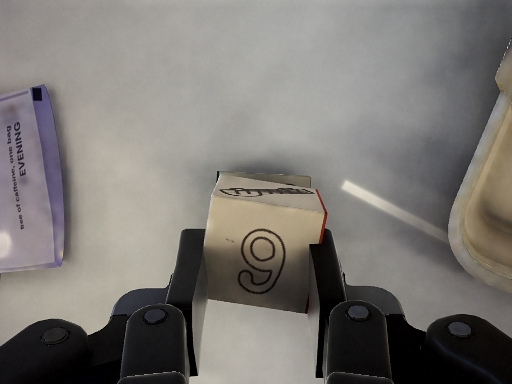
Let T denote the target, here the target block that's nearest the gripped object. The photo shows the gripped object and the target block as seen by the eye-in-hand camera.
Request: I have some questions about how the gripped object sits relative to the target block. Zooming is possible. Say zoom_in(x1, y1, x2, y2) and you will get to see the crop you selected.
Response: zoom_in(160, 130, 370, 340)
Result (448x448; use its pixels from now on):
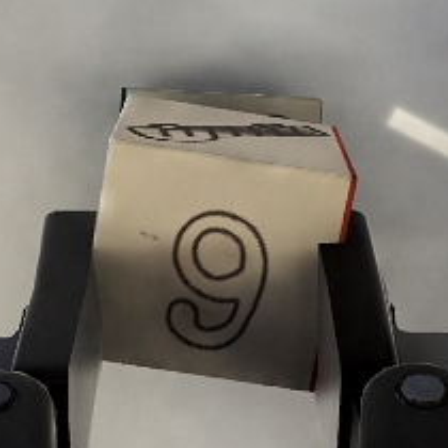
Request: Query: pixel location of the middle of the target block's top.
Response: (216, 188)
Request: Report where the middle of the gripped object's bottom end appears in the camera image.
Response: (215, 204)
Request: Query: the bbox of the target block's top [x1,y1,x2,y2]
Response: [109, 85, 323, 290]
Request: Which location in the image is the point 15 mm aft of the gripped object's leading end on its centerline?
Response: (216, 234)
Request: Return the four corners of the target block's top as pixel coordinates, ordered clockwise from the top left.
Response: (120, 85), (323, 97), (311, 290), (109, 277)
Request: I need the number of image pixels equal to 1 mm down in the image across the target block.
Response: 6.4
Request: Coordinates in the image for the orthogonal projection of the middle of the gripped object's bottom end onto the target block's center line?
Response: (214, 192)
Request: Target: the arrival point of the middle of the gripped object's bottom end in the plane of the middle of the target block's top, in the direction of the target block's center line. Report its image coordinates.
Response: (216, 199)
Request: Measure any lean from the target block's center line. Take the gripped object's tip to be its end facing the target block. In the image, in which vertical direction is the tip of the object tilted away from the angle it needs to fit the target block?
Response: Up
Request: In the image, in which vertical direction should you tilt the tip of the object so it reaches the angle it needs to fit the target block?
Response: Down
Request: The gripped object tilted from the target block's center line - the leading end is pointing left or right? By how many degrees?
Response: 1.5° left
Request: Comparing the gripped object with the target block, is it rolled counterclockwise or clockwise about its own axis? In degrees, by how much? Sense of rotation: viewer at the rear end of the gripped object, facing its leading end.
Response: 5.9° clockwise
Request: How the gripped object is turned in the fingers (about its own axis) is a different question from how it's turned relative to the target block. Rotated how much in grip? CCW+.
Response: -9.6°
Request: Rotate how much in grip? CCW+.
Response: +9.6°
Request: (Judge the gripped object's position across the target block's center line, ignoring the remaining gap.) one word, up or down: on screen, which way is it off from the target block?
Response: down
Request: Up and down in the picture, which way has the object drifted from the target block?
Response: Down
